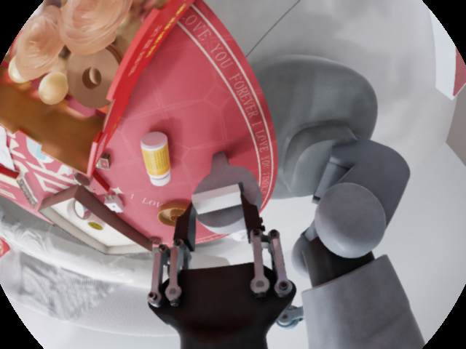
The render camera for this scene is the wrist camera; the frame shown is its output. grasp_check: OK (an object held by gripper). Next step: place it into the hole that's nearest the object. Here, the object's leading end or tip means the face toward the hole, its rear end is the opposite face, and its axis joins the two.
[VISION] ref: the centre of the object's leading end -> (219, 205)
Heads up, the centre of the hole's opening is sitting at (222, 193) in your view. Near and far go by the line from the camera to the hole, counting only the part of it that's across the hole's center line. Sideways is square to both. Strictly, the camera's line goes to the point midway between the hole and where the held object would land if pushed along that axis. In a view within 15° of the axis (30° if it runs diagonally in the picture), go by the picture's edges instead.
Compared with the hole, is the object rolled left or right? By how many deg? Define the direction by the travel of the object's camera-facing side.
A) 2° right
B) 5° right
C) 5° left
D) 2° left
B
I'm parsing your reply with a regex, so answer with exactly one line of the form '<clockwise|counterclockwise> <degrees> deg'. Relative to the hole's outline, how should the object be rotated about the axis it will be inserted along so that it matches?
clockwise 5 deg
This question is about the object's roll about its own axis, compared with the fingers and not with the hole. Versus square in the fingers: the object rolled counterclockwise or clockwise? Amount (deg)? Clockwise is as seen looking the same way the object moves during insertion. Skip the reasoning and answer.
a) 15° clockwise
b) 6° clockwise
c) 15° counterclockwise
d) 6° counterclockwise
d
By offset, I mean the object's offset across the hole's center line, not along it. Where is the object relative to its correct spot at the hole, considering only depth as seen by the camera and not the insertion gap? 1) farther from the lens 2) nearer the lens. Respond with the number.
2
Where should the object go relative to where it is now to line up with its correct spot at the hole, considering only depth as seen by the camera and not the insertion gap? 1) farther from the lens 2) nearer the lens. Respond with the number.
1
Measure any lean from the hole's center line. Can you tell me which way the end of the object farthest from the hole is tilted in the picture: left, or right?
Right
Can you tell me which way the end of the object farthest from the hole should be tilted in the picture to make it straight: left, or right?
Left
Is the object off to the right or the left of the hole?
It's off to the left.
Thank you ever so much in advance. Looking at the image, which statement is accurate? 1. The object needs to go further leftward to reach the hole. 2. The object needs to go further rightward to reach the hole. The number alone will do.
2
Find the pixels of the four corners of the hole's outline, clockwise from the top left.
(202, 195), (242, 181), (244, 191), (202, 204)
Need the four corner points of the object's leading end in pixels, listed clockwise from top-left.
(197, 206), (239, 196), (242, 203), (198, 214)
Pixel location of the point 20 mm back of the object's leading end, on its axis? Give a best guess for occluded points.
(215, 194)
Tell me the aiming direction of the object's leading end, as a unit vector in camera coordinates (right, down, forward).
[0.12, 0.69, 0.71]
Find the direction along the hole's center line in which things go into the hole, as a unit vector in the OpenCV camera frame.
[0.35, 0.60, 0.72]
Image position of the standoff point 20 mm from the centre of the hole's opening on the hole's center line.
(215, 184)
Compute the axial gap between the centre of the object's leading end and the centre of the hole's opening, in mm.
6.5 mm
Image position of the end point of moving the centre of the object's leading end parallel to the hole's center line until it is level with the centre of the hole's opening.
(221, 208)
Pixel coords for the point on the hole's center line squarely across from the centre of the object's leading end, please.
(220, 190)
